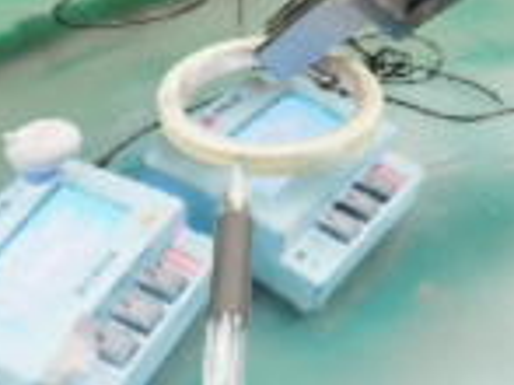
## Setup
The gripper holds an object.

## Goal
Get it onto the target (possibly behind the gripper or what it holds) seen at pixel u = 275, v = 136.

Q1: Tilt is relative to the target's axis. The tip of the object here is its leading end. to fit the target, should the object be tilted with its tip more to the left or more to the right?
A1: left

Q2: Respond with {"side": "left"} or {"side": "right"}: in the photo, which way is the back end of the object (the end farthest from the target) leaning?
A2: {"side": "left"}

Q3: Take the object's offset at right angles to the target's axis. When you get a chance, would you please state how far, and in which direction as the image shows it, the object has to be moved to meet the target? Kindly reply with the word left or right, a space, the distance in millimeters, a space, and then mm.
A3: right 4 mm

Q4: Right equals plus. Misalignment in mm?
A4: -4 mm

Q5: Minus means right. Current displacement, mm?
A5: 4 mm
